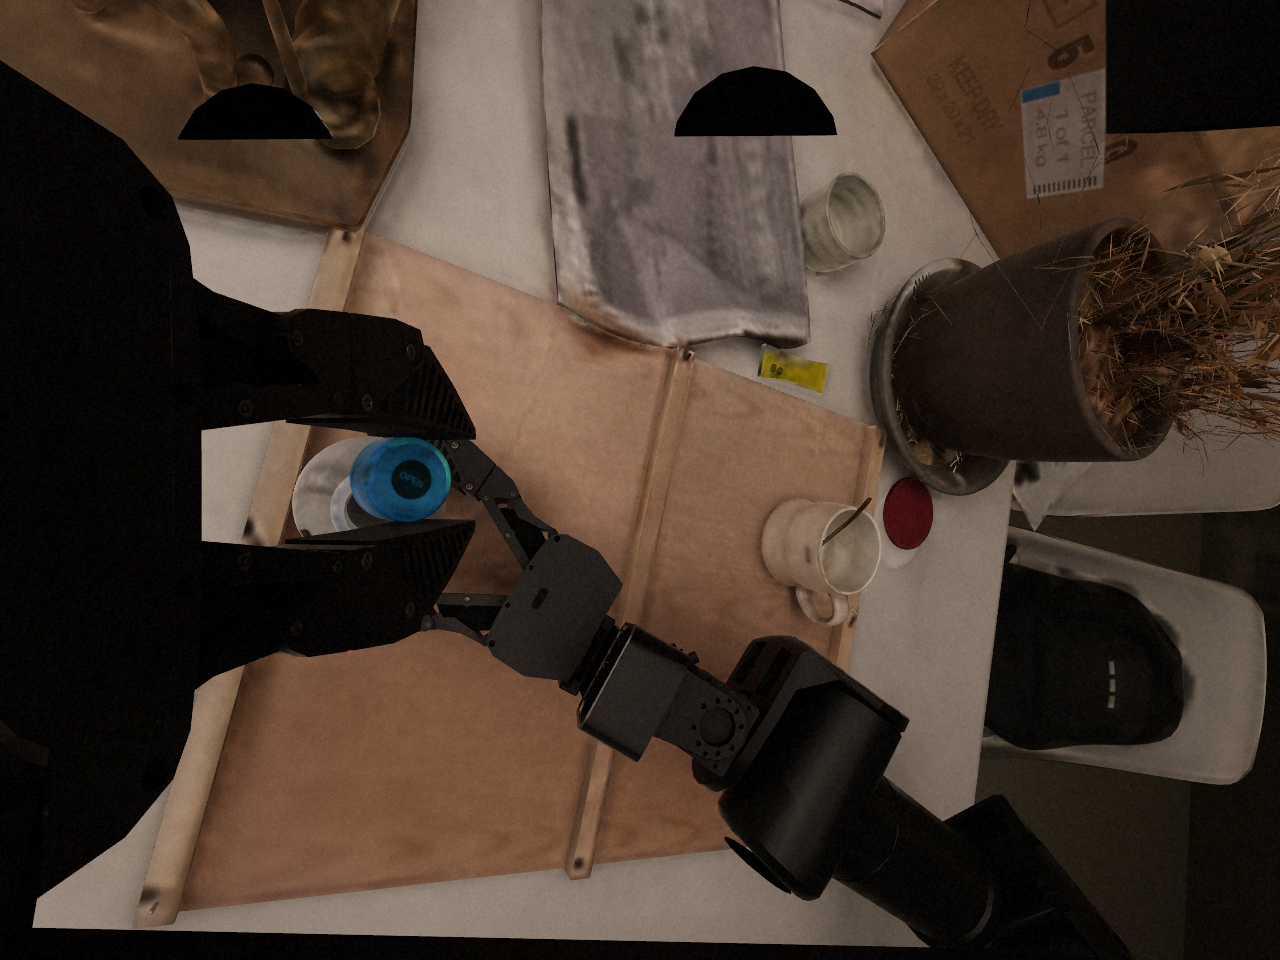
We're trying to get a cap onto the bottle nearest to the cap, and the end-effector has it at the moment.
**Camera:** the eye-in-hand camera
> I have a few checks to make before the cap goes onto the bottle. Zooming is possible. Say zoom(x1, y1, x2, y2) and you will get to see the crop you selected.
zoom(310, 380, 500, 570)
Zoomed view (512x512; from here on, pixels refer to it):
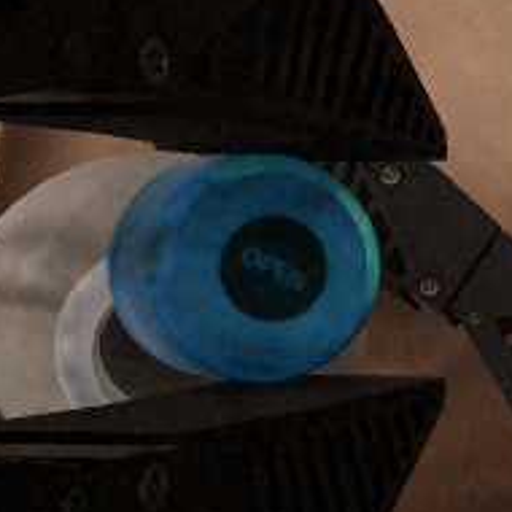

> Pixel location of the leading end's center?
(226, 266)

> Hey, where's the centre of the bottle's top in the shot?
(182, 353)

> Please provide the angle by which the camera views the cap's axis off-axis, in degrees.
19.8 degrees

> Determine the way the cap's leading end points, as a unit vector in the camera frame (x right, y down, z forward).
[-0.69, -0.02, 0.72]

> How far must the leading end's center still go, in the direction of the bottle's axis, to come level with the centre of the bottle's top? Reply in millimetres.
Hard to tell when looking along the axis: probably 0 to 20 mm. A look from the side would help.

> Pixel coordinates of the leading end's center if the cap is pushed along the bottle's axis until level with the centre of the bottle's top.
(220, 265)

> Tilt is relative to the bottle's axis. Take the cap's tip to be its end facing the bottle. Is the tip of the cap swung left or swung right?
It's swung left.

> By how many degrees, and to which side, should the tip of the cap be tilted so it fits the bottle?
16.1° to the right

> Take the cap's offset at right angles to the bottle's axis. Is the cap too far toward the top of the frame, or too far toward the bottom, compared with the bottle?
Too far toward the top
